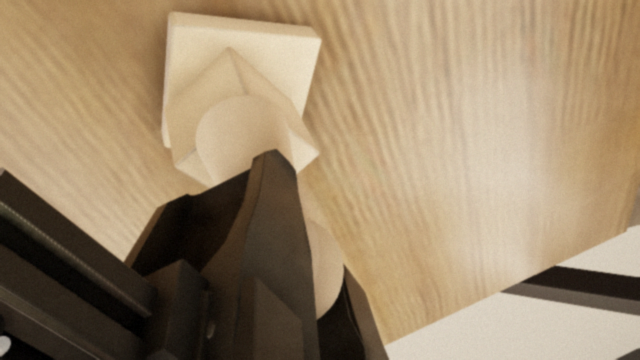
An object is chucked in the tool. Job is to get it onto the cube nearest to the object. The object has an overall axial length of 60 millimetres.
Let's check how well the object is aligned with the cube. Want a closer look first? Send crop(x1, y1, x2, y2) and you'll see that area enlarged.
crop(60, 0, 370, 310)
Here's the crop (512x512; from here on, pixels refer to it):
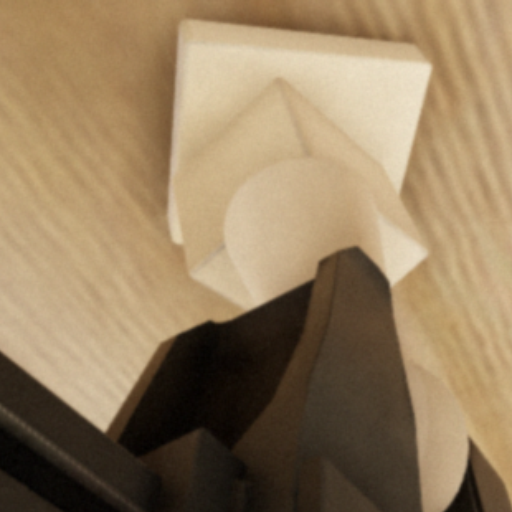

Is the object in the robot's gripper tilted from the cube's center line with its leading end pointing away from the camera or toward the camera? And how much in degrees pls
7° away

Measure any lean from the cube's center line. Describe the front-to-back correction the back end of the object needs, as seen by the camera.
Leaning away from the camera

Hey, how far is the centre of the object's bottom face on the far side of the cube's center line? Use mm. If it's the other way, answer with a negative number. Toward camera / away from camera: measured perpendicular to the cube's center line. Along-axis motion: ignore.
-12

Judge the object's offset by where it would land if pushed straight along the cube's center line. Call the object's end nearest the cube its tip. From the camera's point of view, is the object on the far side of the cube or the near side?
The near side
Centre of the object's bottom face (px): [302, 226]
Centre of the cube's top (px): [315, 266]
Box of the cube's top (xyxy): [185, 158, 432, 354]
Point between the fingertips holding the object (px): [351, 384]
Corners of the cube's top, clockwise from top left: [185, 278], [314, 158], [432, 255], [315, 354]
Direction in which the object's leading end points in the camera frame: [-0.28, -0.55, 0.78]
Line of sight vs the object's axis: 31°
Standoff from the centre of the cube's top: 4 mm
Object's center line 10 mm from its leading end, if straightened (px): [315, 265]
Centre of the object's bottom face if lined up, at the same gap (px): [319, 279]
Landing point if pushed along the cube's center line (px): [297, 213]
